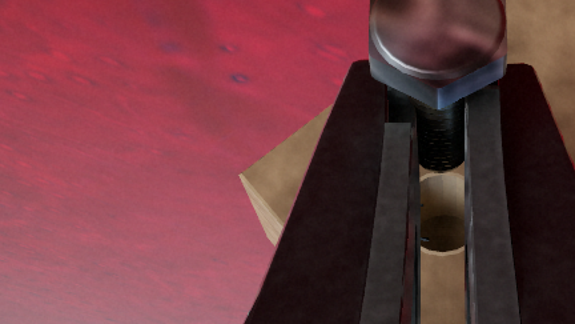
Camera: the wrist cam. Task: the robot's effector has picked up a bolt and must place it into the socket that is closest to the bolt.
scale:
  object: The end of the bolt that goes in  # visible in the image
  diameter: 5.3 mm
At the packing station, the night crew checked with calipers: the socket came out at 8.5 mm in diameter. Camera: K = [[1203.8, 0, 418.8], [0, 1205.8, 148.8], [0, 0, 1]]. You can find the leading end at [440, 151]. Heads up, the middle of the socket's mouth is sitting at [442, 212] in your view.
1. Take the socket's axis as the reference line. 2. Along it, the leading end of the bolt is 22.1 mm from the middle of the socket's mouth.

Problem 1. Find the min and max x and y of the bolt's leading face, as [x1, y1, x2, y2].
[409, 124, 470, 178]
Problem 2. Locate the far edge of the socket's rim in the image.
[440, 174]
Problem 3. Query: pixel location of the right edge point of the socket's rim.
[483, 210]
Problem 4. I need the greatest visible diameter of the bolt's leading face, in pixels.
61 px
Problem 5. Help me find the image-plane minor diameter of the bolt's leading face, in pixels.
54 px
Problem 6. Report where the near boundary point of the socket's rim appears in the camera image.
[444, 252]
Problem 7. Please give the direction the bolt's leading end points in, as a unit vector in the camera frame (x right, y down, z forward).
[0.02, 0.46, 0.89]
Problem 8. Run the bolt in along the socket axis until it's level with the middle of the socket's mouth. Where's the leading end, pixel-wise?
[444, 236]
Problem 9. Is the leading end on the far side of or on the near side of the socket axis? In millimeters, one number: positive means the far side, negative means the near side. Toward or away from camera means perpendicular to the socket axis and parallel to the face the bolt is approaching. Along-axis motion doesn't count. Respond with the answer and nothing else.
-2.5
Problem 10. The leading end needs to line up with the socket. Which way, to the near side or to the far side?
far side
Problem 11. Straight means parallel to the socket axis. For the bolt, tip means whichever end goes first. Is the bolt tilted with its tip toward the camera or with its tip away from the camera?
It's tilted 4° with its tip toward the camera.
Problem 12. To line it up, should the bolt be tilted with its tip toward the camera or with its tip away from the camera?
Tilt it 4° with its tip away from the camera.
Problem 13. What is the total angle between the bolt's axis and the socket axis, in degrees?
4°
